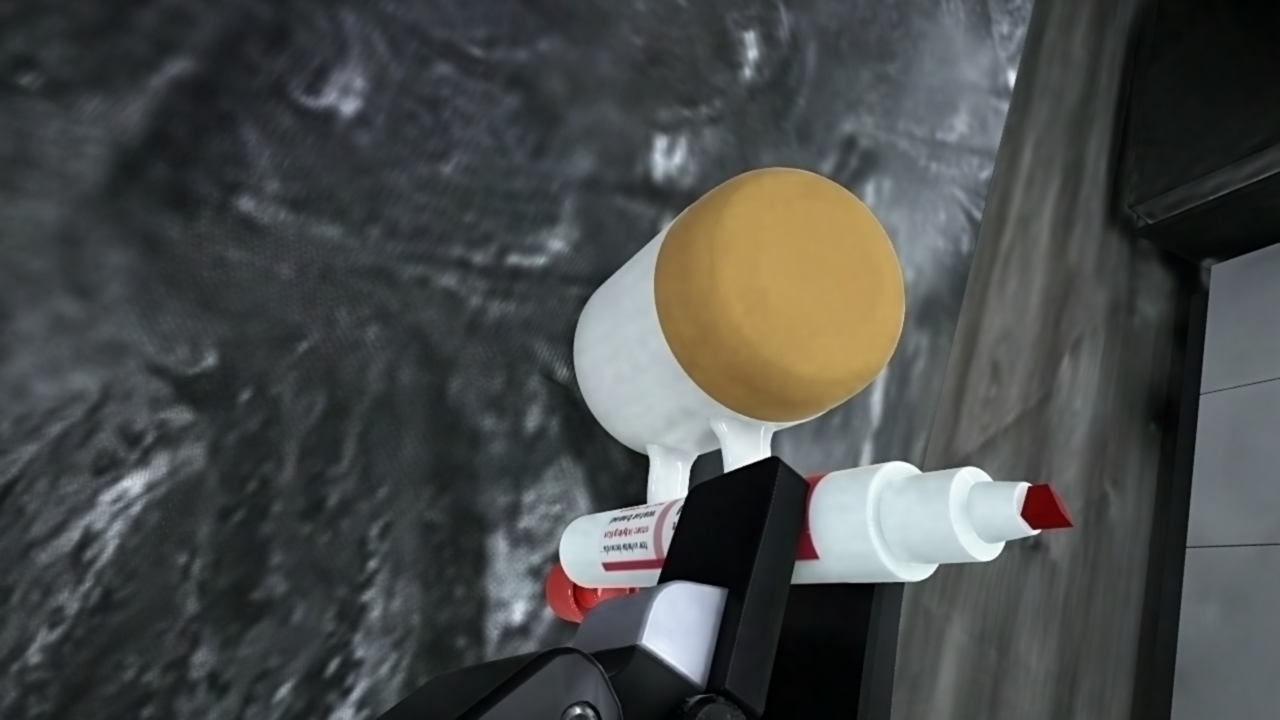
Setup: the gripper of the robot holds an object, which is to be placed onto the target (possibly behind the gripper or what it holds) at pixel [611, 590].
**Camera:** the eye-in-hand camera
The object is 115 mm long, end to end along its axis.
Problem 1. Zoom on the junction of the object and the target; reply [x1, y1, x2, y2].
[490, 410, 720, 640]
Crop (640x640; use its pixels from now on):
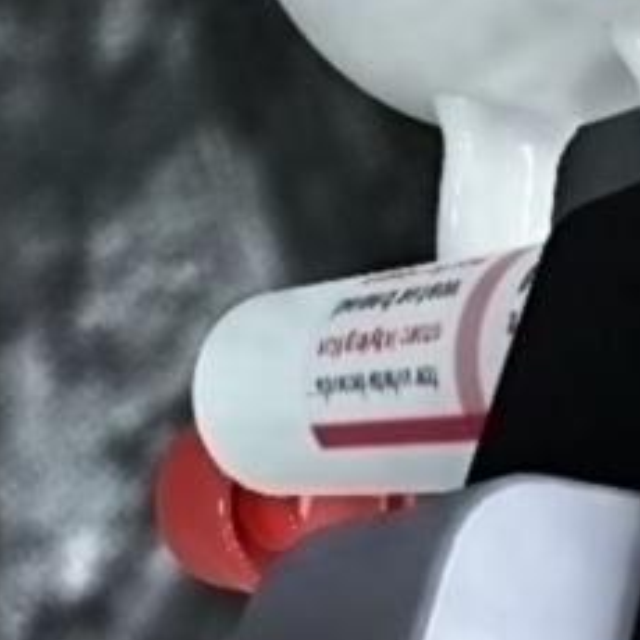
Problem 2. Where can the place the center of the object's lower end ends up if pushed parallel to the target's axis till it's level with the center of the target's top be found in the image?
(269, 393)
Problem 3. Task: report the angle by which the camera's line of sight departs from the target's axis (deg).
21
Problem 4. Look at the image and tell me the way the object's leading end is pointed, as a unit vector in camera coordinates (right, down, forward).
[-0.54, 0.25, 0.80]
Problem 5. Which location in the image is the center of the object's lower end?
(277, 393)
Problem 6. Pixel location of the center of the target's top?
(337, 502)
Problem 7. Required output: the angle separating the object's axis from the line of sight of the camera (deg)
29
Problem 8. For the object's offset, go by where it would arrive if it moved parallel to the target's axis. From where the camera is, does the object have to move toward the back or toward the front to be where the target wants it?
back
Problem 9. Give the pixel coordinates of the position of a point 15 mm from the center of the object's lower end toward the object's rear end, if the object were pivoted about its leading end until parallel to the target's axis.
(340, 388)
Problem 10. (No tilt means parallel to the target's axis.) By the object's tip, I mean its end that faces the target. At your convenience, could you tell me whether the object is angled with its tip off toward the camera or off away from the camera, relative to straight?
Toward
